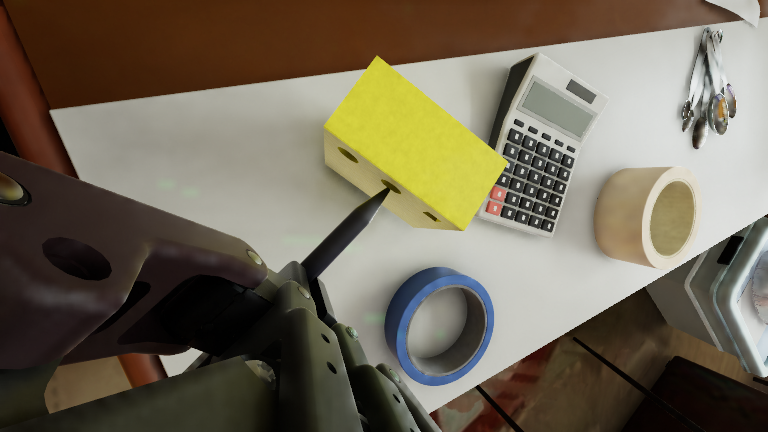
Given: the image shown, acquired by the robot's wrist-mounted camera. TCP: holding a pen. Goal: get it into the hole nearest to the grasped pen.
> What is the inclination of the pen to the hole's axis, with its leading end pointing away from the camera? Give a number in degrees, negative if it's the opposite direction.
8
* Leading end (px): (388, 188)
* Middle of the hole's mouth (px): (391, 186)
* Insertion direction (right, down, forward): [0.56, -0.82, 0.12]
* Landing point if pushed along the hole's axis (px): (391, 185)
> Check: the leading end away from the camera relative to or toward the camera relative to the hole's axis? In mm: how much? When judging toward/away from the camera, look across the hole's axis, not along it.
Hard to tell from this view: somewhere between 5.0 mm toward and 6.0 mm away. I'd look again from closer, or from another side.
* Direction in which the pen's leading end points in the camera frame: [0.66, -0.70, 0.27]
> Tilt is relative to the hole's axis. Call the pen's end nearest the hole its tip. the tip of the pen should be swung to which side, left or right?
left
